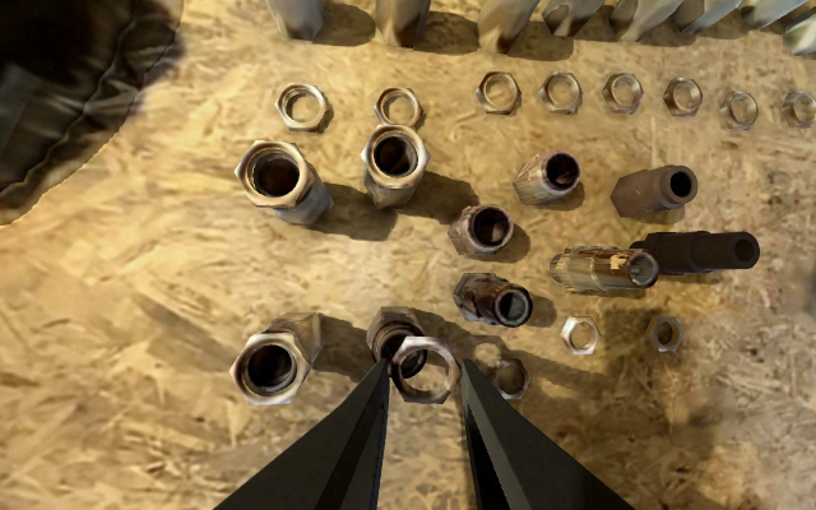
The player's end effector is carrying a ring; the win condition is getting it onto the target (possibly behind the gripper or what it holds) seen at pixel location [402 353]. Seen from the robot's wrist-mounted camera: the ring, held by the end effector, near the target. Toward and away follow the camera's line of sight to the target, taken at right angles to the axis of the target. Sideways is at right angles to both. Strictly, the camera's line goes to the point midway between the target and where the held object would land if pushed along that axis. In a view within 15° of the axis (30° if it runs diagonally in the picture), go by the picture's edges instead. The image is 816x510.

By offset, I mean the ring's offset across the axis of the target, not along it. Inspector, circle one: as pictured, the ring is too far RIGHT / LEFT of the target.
Right
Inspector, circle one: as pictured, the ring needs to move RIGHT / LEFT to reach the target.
Left
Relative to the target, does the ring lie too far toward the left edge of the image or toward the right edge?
It lies too far toward the right edge.
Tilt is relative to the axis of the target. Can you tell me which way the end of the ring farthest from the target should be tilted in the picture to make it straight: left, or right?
Right
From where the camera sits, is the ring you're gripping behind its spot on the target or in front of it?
Behind
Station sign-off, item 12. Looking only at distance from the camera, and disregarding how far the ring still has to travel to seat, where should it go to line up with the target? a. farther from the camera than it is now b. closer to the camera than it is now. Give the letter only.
b
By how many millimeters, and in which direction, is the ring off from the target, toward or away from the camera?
6.9 mm away from the camera
